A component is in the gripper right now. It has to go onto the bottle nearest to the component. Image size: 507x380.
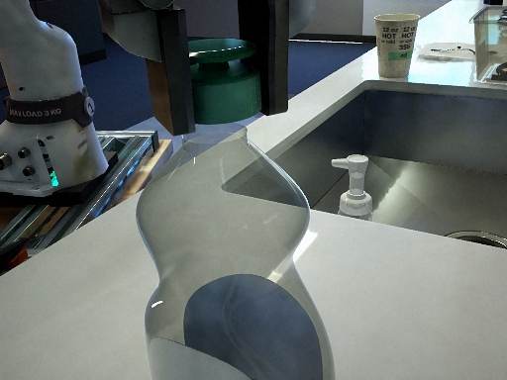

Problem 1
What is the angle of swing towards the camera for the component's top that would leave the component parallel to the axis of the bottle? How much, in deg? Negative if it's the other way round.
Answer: -0.8
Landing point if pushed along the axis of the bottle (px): (220, 148)
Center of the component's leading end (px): (217, 110)
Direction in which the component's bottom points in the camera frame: [0.05, 0.89, 0.45]
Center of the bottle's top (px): (215, 143)
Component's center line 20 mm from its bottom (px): (212, 49)

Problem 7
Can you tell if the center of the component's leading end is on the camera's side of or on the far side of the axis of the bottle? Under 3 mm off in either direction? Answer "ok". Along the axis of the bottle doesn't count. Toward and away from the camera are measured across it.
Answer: Camera's side

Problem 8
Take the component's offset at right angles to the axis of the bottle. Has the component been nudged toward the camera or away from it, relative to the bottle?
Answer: Toward it
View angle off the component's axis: 72.5 degrees
